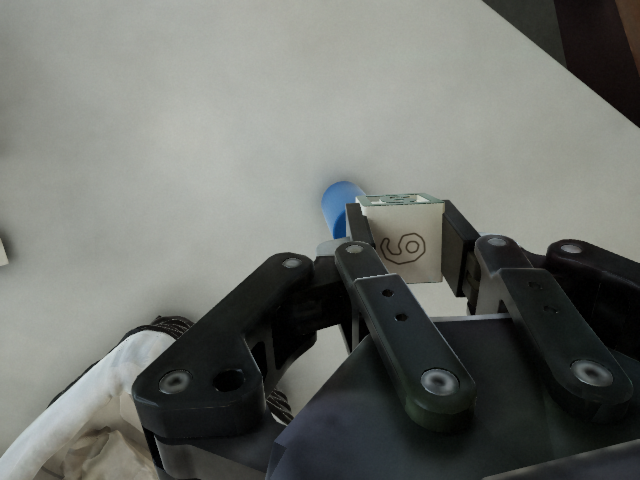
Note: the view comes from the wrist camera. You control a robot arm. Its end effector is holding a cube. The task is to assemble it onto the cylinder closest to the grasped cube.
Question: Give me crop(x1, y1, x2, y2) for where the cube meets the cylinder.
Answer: crop(310, 140, 490, 320)
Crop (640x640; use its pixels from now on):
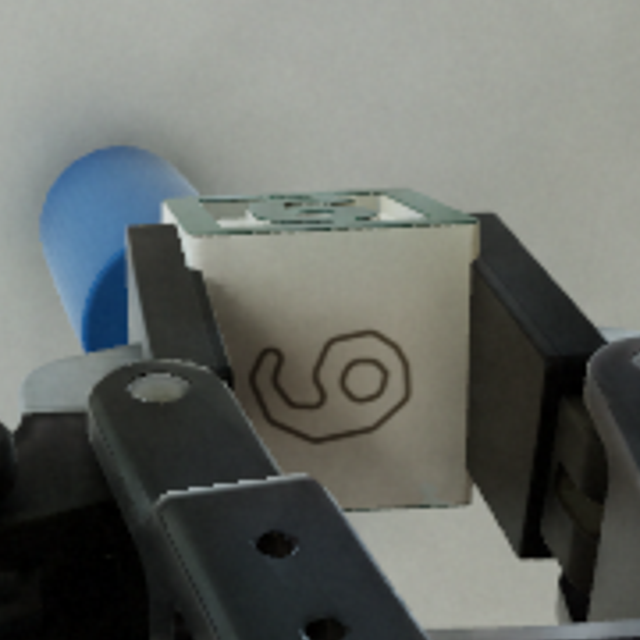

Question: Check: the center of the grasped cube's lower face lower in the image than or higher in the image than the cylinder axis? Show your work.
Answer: Leading end at (284, 315), cylinder at (180, 325)
Gap along the axis ≈ 32.4 mm
Pushed straight on, it lands at (224, 244)
Its miss has a component of 79.1 px toward the top of the picture
Scale that way ≈ 6.68 px/mm
Offset = 79.1 / 6.68 = 11.8 mm
So: higher

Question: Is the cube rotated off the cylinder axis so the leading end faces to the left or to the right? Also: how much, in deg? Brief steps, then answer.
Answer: Leading end at (284, 315)
30 mm back along its center line: (335, 374)
If it were straight, that would be at (360, 405)
The difference has a component of 25.8 px to the left
At about 9.48 px/mm, that's 25.8 / 9.48 = 2.7 mm
Its tail end leans asin(2.7 / 30) = 5° that way, so its leading end points to the right
So: right, 5°

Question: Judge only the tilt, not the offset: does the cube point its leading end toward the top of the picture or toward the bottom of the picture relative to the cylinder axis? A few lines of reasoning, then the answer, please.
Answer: Leading end at (284, 315)
30 mm back along its center line: (335, 374)
If it were straight, that would be at (360, 405)
The difference has a component of 30.8 px toward the top of the picture
At about 9.12 px/mm, that's 30.8 / 9.12 = 3.4 mm
Its tail end leans asin(3.4 / 30) = 7° that way, so its leading end points toward the bottom of the picture
So: down
